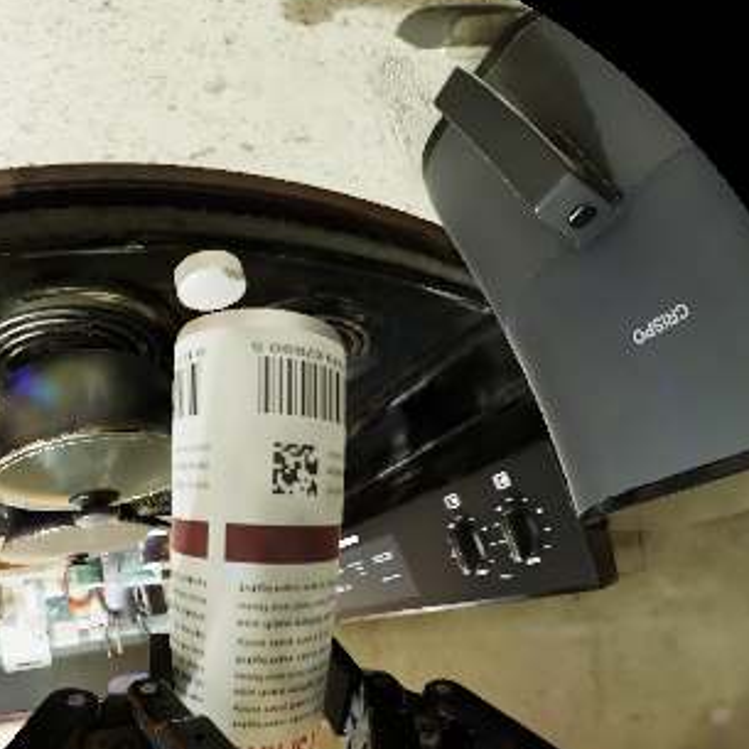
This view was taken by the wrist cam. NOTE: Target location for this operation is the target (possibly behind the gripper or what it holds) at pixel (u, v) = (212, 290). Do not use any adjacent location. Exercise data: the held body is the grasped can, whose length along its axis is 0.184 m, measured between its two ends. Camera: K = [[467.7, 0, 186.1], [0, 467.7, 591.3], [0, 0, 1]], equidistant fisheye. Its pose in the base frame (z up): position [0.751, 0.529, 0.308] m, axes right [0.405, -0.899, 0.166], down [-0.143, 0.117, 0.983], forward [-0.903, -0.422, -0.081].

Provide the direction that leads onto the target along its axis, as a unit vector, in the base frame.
[0.00, 0.00, -1.00]

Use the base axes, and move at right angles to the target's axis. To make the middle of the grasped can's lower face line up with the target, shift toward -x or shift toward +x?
-x

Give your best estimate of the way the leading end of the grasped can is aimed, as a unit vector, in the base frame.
[0.35, -0.03, -0.94]

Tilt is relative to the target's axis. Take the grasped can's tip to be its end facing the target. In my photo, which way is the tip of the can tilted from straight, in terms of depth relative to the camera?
Toward the camera

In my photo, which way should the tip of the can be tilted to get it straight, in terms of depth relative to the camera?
Away from the camera

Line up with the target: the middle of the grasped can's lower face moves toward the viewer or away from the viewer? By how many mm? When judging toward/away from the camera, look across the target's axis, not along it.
away, 13.5 mm

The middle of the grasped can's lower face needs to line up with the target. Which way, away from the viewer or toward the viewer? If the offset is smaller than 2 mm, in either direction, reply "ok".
away

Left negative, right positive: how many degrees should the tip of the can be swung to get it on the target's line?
-14.3°

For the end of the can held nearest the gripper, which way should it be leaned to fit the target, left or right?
right

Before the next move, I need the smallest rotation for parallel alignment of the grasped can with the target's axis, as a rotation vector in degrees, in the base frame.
[2, 21, 0]

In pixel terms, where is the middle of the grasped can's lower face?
x=259, y=335

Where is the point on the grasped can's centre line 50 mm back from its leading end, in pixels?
x=257, y=489

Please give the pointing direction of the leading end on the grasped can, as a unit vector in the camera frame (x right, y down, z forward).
[0.02, -0.97, -0.23]

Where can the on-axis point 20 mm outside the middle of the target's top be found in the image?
x=223, y=330

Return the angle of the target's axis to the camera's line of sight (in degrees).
49.8 degrees

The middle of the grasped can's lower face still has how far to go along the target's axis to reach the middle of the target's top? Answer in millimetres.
34.8 mm

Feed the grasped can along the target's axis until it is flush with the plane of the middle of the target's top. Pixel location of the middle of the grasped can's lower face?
x=236, y=260

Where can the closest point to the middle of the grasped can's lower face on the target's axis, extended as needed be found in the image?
x=232, y=363

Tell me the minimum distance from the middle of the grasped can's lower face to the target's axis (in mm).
17.6 mm
